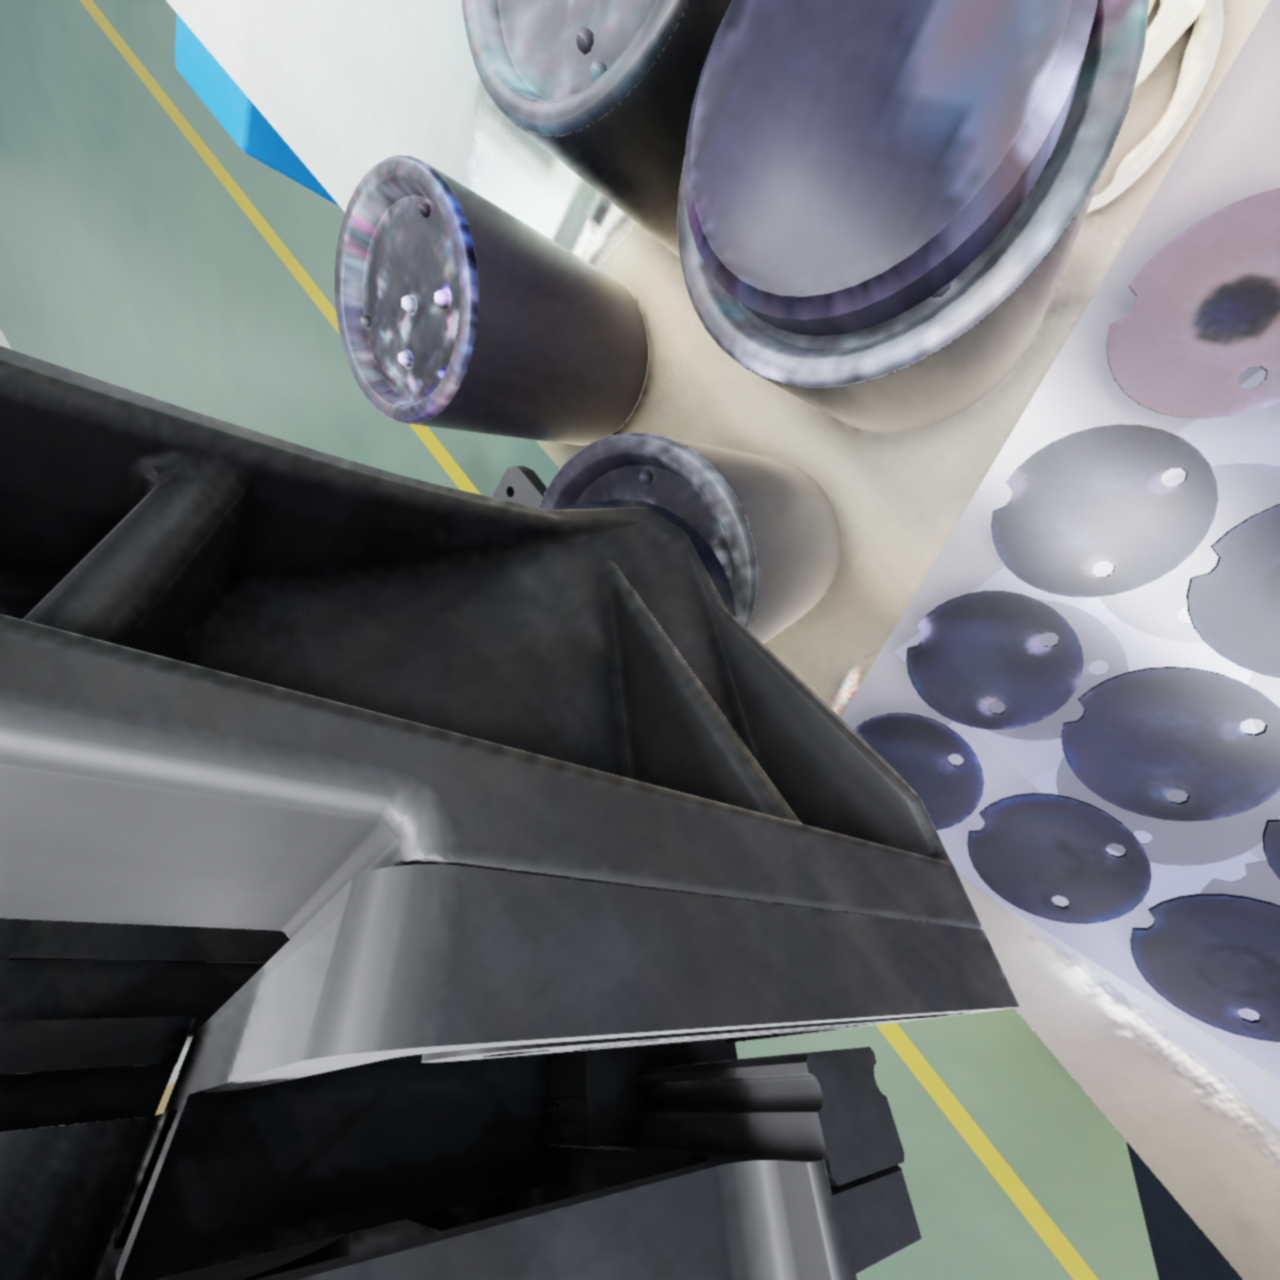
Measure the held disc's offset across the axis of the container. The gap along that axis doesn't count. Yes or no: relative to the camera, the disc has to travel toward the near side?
No
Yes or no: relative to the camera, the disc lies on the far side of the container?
No
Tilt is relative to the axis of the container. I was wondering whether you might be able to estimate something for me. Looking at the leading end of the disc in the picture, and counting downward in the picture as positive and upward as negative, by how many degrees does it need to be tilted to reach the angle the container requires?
+5°
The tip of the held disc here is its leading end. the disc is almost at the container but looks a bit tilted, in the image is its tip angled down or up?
its tip is angled up.
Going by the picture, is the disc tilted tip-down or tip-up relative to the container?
tip-up
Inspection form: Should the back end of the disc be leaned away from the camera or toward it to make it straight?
The back end should be leaned 3° away from the camera.
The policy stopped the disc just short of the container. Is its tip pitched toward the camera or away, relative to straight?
Its tip is pitched away from the camera.
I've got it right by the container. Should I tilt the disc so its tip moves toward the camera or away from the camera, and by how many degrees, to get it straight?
Tip toward the camera, 3°
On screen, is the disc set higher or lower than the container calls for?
lower
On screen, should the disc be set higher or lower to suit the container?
higher
